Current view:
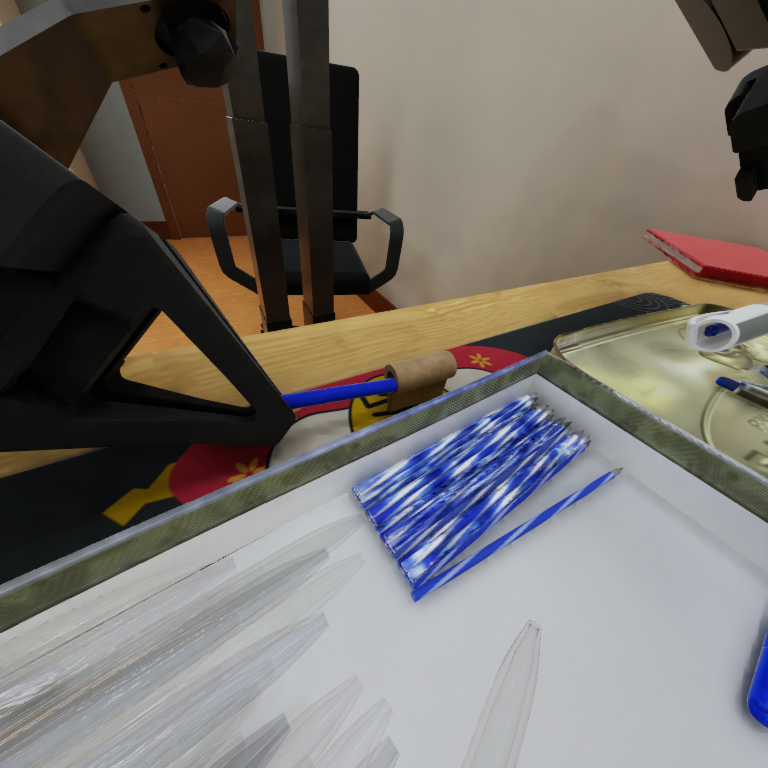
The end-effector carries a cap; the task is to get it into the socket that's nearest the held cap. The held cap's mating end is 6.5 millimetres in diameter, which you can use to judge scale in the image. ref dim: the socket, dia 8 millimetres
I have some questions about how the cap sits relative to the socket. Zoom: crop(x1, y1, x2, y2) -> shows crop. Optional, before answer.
crop(320, 330, 420, 430)
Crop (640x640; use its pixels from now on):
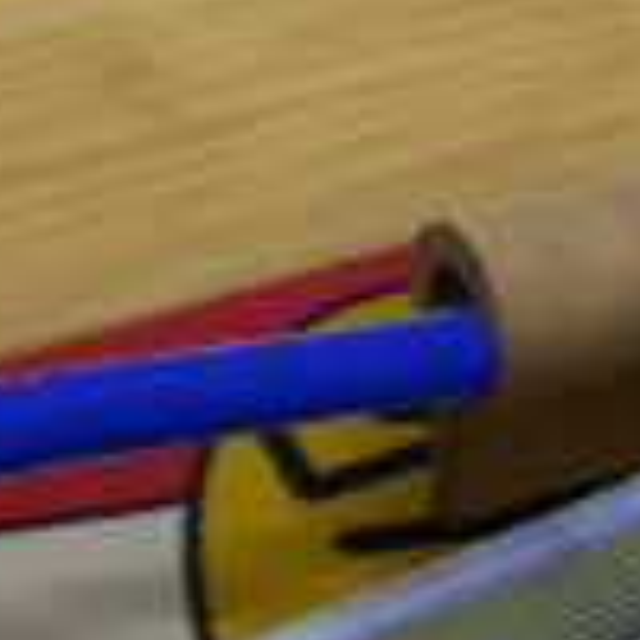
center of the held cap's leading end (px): (473, 351)
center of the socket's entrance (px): (454, 314)
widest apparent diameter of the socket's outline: 104 px
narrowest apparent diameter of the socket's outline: 45 px
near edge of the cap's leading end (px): (493, 346)
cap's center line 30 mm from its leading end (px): (88, 413)
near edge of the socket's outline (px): (477, 308)
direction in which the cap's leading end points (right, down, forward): [0.90, -0.14, 0.42]
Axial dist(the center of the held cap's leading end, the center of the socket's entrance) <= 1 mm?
yes
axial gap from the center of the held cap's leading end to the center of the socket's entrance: 0.5 mm
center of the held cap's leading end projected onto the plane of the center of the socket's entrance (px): (479, 349)
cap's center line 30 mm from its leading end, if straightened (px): (95, 453)
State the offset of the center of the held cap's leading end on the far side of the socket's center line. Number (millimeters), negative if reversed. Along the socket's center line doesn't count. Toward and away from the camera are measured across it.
-2.5
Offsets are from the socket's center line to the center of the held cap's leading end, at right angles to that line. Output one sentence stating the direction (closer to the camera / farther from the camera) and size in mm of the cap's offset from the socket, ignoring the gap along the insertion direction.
The cap is 2.5 mm closer to the camera.
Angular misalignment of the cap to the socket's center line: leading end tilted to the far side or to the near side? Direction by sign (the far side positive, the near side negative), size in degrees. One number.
1
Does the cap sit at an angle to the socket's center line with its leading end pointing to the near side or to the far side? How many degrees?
far side, 1°
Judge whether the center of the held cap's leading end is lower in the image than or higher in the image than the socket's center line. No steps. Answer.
lower
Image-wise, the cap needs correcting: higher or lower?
Higher
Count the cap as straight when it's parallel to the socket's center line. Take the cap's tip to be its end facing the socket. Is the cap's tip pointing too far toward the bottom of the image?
Yes
